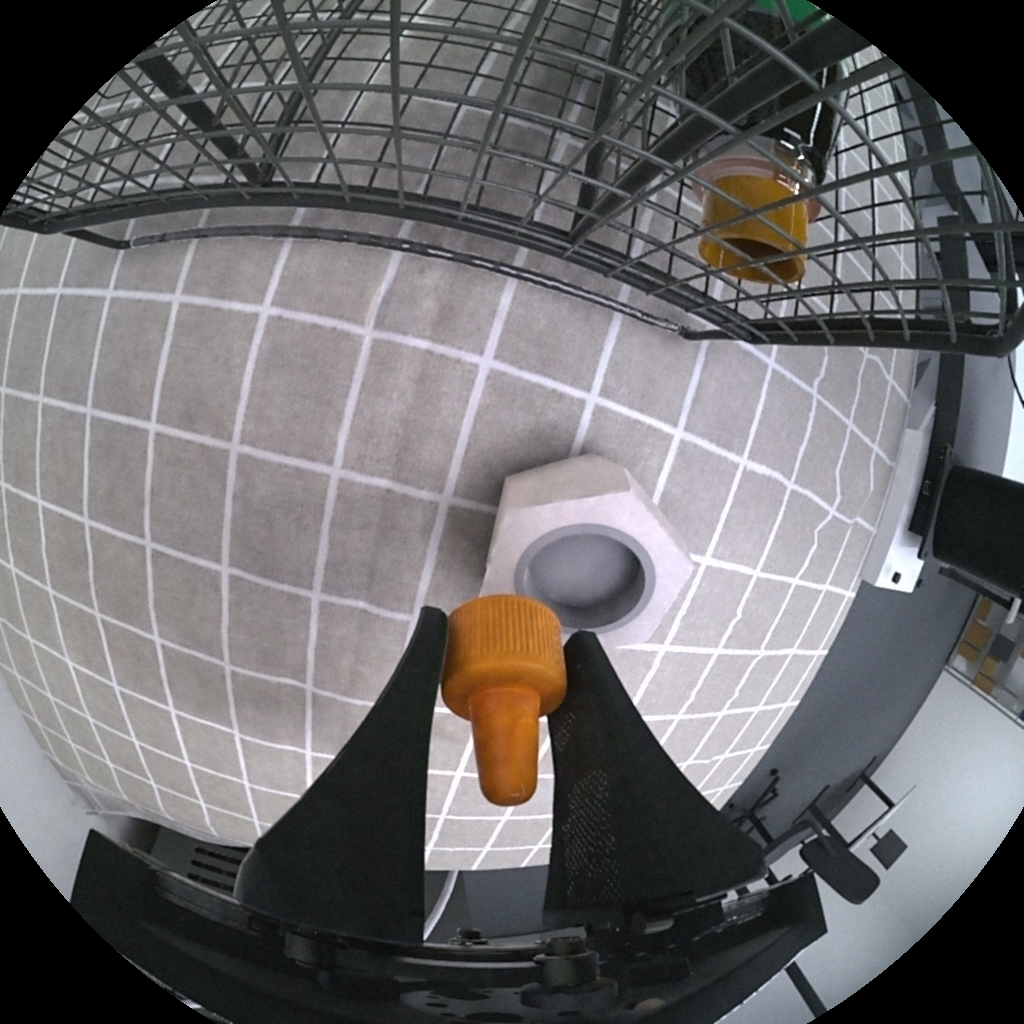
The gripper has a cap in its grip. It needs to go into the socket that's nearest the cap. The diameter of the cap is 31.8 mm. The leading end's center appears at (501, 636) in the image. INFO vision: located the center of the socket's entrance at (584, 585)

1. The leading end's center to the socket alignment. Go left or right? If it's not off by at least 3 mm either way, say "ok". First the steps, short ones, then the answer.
Leading end at (501, 636), socket at (584, 585)
Gap along the axis ≈ 24.2 mm
Pushed straight in, it lands at (513, 580)
Its miss has a component of 71.6 px left
Scale that way ≈ 3.24 px/mm
Offset = 71.6 / 3.24 = 22.1 mm
So: right
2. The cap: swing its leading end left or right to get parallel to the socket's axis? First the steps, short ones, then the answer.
Leading end at (501, 636)
30 mm back along its center line: (506, 737)
If it were straight, that would be at (479, 732)
The difference has a component of 27.5 px right
At about 4.65 px/mm, that's 27.5 / 4.65 = 5.9 mm
Its rear end leans asin(5.9 / 30) = 11° that way, so its leading end points left
So: right
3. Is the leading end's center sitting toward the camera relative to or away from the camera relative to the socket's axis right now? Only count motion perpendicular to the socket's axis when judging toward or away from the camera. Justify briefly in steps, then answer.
Leading end at (501, 636), socket at (584, 585)
Gap along the axis ≈ 24.2 mm
Pushed straight in, it lands at (513, 580)
Its miss has a component of 2.1 px away from the camera
Scale that way ≈ 2.54 px/mm
Offset = 2.1 / 2.54 = 0.8 mm
So: away
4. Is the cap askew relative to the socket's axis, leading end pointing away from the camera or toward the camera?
toward
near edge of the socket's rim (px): (593, 533)
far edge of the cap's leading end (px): (500, 671)
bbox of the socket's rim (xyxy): [523, 533, 645, 628]
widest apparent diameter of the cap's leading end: 120 px
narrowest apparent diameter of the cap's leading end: 78 px
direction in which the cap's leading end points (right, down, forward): [-0.06, -0.52, 0.85]
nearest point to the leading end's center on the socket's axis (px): (585, 642)
